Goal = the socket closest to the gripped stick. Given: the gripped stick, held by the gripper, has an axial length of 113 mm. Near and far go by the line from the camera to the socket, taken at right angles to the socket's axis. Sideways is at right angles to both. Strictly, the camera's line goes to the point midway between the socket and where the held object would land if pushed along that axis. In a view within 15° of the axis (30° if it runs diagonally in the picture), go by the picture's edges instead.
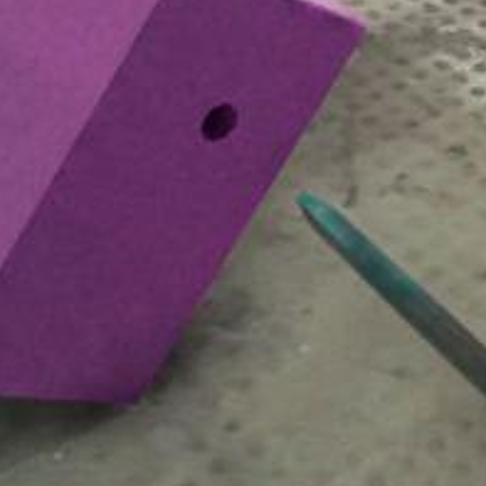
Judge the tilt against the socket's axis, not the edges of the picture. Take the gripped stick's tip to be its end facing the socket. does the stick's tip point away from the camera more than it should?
no
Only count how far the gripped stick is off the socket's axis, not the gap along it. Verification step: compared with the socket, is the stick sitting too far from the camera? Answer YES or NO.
YES
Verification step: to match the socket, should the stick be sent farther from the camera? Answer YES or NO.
NO
